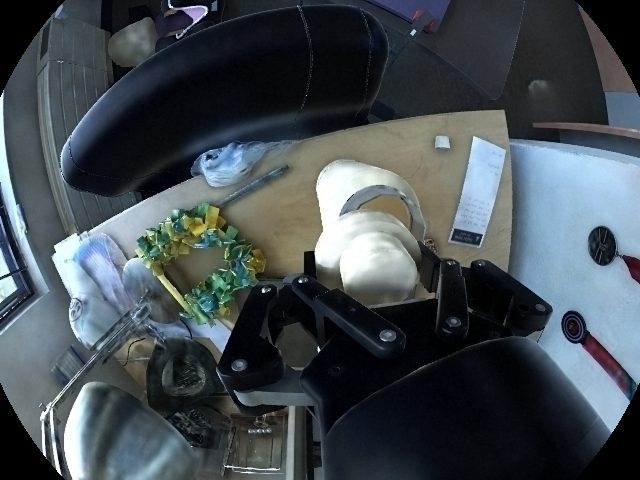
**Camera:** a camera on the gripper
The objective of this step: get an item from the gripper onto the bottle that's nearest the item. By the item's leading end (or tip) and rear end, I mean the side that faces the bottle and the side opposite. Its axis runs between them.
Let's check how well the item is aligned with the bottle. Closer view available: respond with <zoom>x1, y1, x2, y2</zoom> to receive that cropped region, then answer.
<zoom>260, 150, 460, 350</zoom>
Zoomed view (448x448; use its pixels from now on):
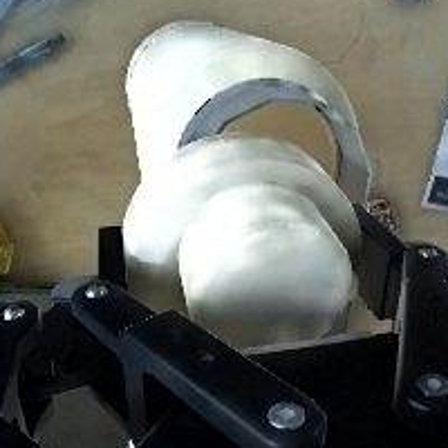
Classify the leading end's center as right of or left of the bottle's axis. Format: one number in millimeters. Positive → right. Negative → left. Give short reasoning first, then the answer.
Leading end at (232, 235), bottle at (285, 193)
Gap along the axis ≈ 5.6 mm
Pushed straight on, it lands at (229, 228)
Its miss has a component of 52.8 px left
Scale that way ≈ 2.94 px/mm
Offset = 52.8 / 2.94 = 18.0 mm
So: -18.0
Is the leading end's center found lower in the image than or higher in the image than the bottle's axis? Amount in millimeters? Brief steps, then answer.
Leading end at (232, 235), bottle at (285, 193)
Gap along the axis ≈ 5.6 mm
Pushed straight on, it lands at (229, 228)
Its miss has a component of 34.4 px down in the image
Scale that way ≈ 2.85 px/mm
Offset = 34.4 / 2.85 = 12.1 mm
So: 12.1 mm lower
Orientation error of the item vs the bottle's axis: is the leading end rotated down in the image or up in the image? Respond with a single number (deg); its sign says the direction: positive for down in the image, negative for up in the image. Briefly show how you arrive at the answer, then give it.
Leading end at (232, 235)
30 mm back along its center line: (254, 290)
If it were straight, that would be at (254, 282)
The difference has a component of 8.8 px down in the image
At about 3.21 px/mm, that's 8.8 / 3.21 = 2.7 mm
Its rear end leans asin(2.7 / 30) = 5° that way, so its leading end points up in the image
So: -5
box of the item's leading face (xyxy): [122, 130, 335, 321]
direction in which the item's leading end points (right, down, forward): [-0.04, -0.45, 0.89]
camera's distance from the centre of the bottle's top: 17.8 cm
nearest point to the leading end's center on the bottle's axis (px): (290, 199)
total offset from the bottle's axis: 21.6 mm
